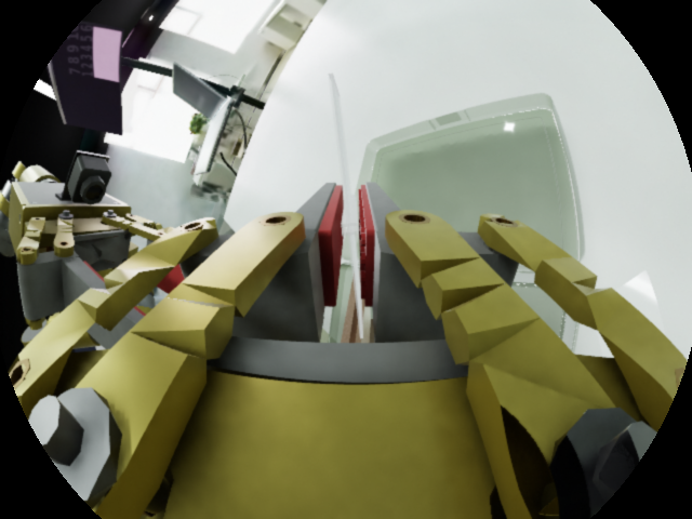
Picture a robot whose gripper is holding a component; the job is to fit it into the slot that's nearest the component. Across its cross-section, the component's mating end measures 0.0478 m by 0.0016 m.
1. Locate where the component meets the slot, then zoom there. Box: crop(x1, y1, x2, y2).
crop(170, 50, 550, 430)
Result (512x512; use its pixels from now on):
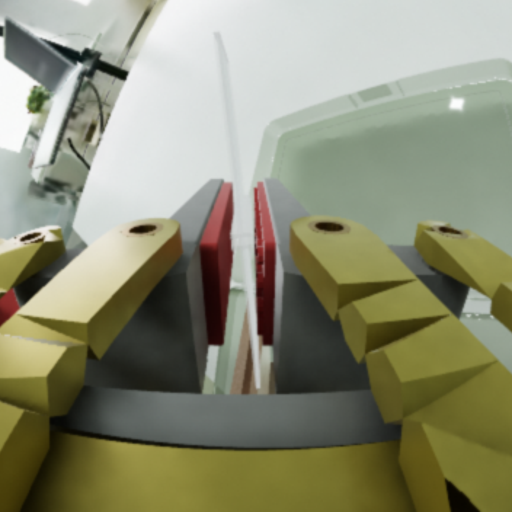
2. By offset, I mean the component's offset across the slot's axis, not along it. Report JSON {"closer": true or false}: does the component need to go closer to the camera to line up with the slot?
{"closer": true}
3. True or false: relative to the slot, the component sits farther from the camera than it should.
True
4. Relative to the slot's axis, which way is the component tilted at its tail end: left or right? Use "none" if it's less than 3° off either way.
none
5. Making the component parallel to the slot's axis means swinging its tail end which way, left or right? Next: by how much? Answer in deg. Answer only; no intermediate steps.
right, 1°
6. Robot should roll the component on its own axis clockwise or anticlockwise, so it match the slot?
clockwise
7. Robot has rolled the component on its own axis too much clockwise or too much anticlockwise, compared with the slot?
anticlockwise
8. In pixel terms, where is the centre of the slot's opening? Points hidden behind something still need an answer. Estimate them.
(250, 354)
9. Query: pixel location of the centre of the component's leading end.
(257, 348)
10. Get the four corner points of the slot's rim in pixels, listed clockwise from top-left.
(252, 321), (258, 321), (248, 397), (240, 397)
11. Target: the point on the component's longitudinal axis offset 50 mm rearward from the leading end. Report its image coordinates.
(244, 232)
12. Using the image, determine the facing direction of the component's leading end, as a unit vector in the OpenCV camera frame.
[0.11, 0.88, 0.46]
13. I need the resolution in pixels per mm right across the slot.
2.4
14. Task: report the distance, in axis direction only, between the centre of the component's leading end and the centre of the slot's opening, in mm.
1.4 mm
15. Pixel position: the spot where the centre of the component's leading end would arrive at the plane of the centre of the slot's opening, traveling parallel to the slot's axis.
(257, 351)
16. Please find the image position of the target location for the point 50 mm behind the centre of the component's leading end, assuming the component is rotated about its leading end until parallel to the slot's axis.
(246, 231)
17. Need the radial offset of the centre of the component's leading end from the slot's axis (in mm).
3.3 mm
